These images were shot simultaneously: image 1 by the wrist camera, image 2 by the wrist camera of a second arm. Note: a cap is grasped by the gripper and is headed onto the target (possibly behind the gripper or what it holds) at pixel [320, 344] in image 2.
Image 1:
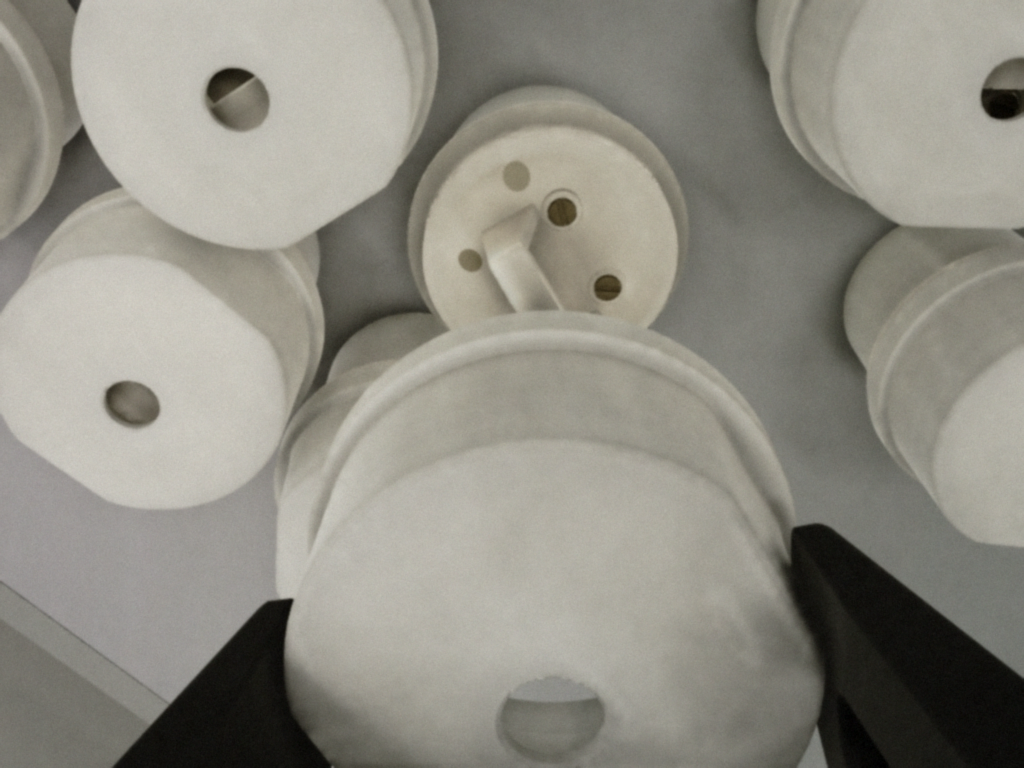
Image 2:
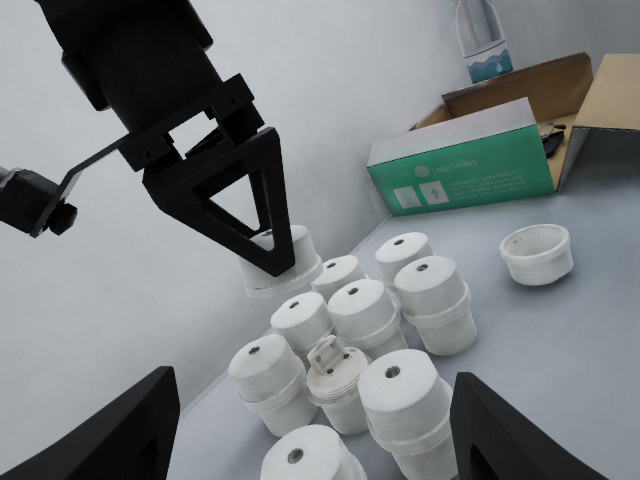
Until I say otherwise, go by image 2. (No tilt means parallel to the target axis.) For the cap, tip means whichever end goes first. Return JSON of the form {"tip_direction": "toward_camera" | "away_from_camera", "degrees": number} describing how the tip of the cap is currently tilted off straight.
{"tip_direction": "toward_camera", "degrees": 2}
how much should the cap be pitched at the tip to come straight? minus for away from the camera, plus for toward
-2°
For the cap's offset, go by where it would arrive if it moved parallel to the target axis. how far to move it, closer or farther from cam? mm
closer, 2.1 mm
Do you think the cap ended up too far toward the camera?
No
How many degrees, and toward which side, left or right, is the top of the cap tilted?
8 degrees, right
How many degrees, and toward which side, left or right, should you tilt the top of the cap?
8 degrees, left
